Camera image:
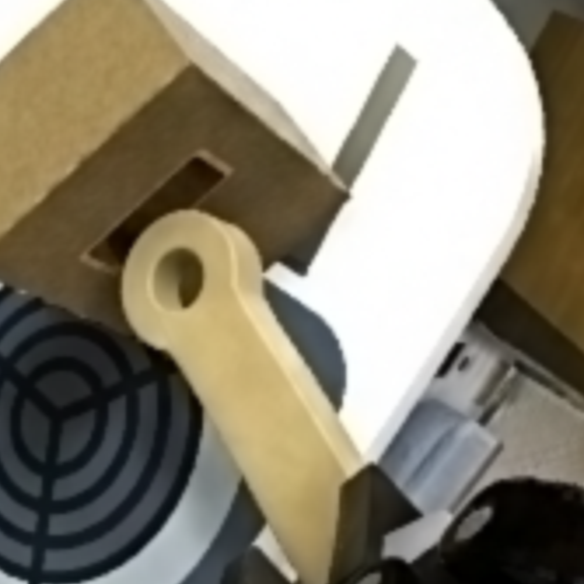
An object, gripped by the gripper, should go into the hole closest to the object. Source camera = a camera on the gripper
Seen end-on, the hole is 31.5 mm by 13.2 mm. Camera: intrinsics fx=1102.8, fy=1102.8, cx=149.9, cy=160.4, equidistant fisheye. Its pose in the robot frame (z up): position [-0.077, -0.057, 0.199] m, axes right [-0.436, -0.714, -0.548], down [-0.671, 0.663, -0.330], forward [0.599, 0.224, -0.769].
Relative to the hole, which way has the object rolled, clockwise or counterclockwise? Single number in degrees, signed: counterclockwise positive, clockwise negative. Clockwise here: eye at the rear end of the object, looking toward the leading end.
6
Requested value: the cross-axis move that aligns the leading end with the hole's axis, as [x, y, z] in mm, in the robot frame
[0.0, -2.7, 2.8]
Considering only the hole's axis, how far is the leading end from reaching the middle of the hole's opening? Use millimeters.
2.1 mm
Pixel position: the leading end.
x=159, y=233
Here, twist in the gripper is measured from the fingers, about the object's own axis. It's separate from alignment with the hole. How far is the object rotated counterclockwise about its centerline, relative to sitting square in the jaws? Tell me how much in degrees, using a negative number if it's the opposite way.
4
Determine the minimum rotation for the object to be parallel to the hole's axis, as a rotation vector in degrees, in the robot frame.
[0, -1, 0]
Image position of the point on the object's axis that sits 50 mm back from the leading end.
x=272, y=422
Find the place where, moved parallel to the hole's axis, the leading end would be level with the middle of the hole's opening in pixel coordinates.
x=154, y=226
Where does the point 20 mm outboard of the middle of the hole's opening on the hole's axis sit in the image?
x=200, y=284
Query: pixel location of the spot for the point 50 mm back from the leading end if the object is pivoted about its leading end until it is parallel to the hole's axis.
x=276, y=421
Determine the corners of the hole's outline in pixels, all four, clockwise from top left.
x=84, y=253, x=196, y=153, x=227, y=176, x=119, y=270
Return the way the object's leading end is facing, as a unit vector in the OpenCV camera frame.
[-0.42, -0.67, 0.62]
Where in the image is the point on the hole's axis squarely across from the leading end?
x=161, y=221
